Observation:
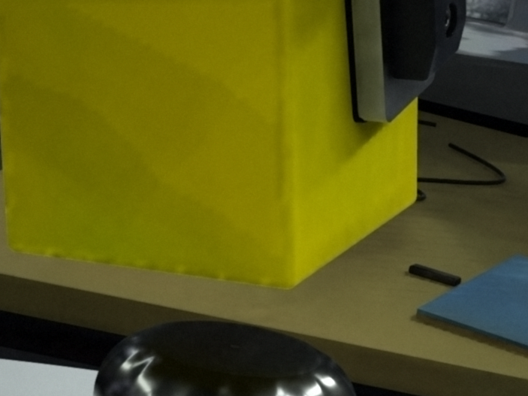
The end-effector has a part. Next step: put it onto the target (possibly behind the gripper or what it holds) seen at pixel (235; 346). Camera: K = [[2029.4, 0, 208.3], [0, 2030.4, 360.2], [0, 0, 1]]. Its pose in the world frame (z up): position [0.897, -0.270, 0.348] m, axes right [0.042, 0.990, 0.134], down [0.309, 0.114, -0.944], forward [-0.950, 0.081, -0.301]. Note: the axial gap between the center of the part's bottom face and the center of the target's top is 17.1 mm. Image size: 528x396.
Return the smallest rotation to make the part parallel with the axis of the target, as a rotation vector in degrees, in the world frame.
[-9, -3, 0]
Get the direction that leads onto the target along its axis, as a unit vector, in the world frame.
[0.00, 0.00, -1.00]
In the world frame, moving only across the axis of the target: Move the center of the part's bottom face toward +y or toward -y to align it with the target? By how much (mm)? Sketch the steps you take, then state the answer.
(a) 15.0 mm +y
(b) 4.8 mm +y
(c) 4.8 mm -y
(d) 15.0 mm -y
Move to the right ≈ 5.4 mm, along [0.09, 1.00, 0.00]
Move away from the viewer ≈ -7.2 mm, along [-1.00, 0.09, 0.00]
y: 5.4 × 1.0 + -7.2 × 0.09 = 4.8 mm
Answer: b
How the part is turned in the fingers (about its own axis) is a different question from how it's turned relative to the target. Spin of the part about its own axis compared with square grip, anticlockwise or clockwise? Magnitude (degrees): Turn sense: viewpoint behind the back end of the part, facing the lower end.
0 degrees
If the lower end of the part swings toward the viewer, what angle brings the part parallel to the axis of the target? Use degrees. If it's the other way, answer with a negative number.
4
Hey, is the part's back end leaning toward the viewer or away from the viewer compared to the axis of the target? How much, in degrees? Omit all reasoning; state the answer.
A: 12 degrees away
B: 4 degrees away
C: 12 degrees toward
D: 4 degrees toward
D
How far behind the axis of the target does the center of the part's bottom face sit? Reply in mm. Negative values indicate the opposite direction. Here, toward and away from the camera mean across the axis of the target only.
7.2
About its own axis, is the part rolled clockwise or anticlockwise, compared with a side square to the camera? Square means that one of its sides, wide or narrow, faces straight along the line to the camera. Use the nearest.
clockwise
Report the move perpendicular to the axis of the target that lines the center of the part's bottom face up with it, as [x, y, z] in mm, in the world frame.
[7.6, 4.8, 0.0]
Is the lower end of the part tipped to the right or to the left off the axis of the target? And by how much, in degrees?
right, 9 degrees
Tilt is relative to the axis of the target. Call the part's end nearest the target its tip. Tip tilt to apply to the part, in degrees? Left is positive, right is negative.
+9°
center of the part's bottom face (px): (218, 227)
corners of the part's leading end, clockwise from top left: (4, 253), (157, 173), (419, 203), (292, 293)
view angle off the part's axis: 73 degrees
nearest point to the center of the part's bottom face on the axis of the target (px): (250, 243)
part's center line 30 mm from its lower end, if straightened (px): (244, 41)
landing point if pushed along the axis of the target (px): (203, 328)
